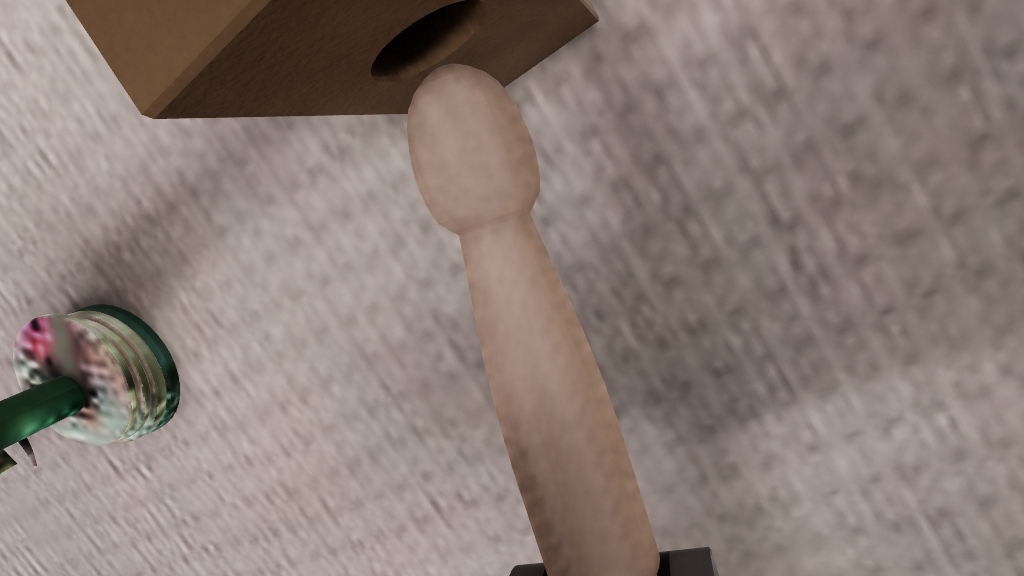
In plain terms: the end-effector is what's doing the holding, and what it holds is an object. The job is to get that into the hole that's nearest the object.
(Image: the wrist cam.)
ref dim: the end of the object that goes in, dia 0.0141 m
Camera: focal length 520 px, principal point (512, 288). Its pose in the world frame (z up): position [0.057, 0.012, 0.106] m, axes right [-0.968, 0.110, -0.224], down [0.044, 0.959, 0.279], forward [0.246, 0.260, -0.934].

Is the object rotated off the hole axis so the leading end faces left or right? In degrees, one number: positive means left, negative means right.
-12
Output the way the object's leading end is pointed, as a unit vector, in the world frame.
[0.21, -0.97, -0.06]
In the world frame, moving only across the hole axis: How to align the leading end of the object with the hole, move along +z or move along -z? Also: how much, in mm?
1.7 mm -z
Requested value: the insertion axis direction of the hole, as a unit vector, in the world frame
[0.41, -0.91, 0.00]
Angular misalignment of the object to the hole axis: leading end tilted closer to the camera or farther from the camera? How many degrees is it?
0°
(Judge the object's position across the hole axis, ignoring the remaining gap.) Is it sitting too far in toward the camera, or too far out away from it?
Too far in toward the camera
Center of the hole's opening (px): (429, 43)
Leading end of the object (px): (444, 69)
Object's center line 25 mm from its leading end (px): (512, 279)
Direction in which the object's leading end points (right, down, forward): [-0.30, -0.94, -0.15]
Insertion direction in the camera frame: [-0.50, -0.86, -0.13]
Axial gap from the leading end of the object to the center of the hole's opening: 3.7 mm
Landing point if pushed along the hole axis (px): (427, 38)
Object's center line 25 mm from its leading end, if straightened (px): (553, 261)
